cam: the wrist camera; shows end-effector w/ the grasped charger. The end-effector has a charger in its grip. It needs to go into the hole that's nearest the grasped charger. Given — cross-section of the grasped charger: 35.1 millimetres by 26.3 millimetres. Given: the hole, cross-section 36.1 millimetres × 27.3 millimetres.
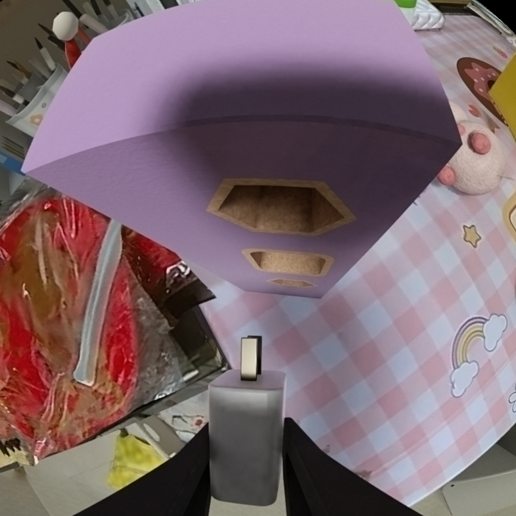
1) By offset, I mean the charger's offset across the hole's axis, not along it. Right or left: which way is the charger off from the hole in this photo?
It's off to the left.

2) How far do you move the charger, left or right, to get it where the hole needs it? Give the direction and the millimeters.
11.3 mm right

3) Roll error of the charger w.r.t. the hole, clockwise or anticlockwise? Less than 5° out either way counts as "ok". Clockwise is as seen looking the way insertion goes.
ok

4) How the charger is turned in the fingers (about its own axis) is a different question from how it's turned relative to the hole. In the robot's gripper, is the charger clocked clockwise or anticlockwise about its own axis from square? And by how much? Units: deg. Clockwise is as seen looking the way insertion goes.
Anticlockwise, 9°

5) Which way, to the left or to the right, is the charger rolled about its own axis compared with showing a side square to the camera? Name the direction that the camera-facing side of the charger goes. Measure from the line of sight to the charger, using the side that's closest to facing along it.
Left

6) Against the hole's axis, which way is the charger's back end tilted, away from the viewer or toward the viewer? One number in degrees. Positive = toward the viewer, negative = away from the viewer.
1

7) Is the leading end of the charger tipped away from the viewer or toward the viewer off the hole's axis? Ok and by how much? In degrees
Away, 1°

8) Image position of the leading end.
[252, 336]

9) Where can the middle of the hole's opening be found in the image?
[289, 264]

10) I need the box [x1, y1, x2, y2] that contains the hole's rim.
[247, 250, 327, 275]

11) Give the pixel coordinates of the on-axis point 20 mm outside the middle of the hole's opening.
[284, 314]

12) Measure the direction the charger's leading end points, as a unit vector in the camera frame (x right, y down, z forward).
[0.01, -1.00, 0.05]

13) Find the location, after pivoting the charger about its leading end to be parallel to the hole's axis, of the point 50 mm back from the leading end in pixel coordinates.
[237, 453]

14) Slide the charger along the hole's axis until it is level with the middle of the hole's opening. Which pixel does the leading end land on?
[260, 259]
